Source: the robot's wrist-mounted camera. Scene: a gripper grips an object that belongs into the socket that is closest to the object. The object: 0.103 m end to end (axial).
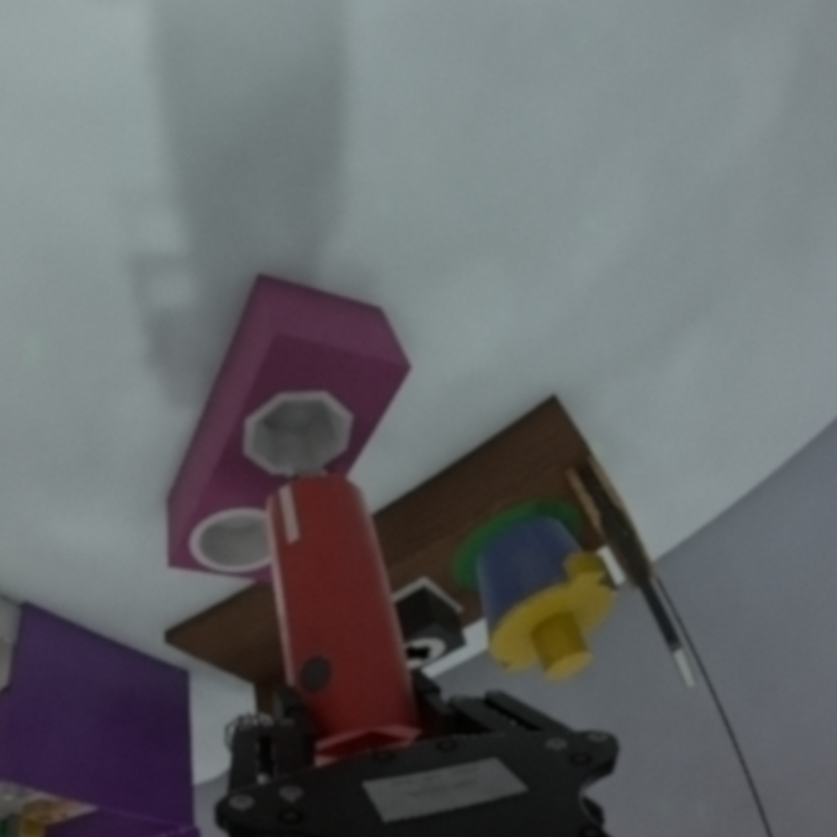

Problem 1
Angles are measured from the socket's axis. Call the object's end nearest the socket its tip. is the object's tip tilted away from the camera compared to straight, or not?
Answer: no
